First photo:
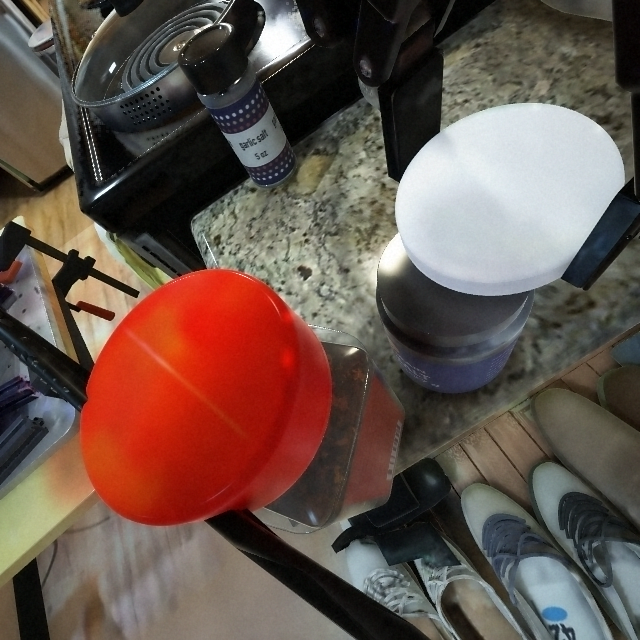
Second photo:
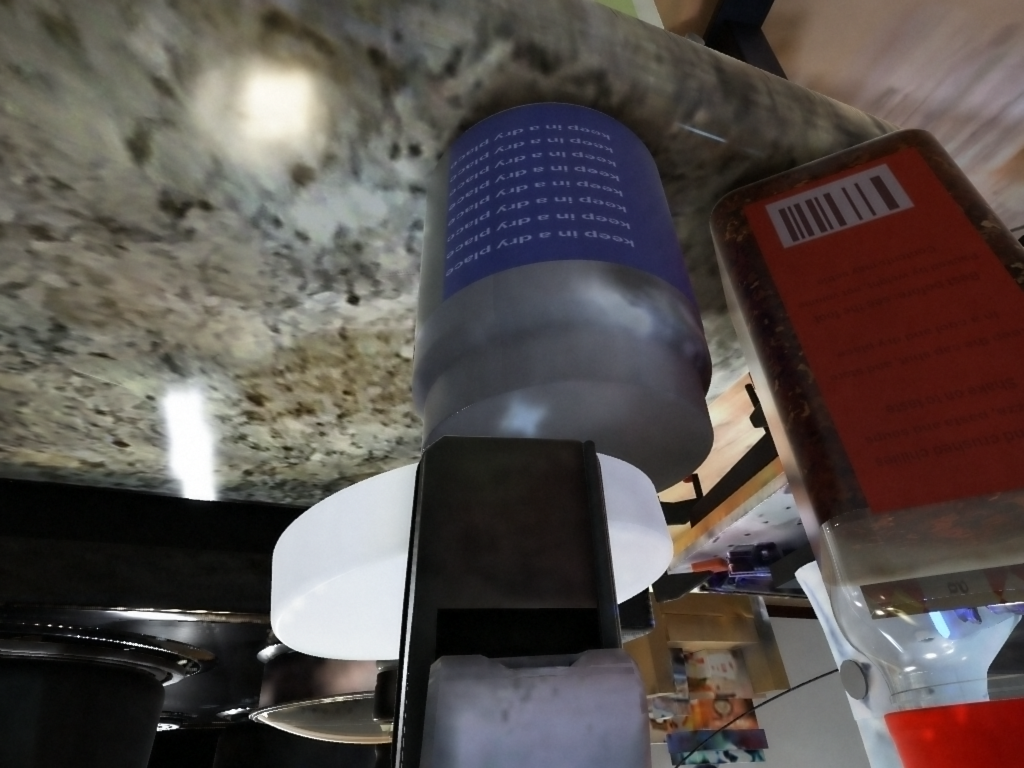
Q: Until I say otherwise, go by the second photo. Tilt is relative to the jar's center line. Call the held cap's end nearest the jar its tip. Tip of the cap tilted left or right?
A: Left

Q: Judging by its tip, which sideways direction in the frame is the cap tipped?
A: Left

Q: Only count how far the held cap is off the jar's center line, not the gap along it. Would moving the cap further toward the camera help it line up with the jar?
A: No

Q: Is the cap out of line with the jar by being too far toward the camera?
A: Yes

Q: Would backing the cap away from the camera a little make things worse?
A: No

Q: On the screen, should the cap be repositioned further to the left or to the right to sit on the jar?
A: It should be repositioned further to the right.

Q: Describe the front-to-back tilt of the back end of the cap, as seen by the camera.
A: Leaning toward the camera
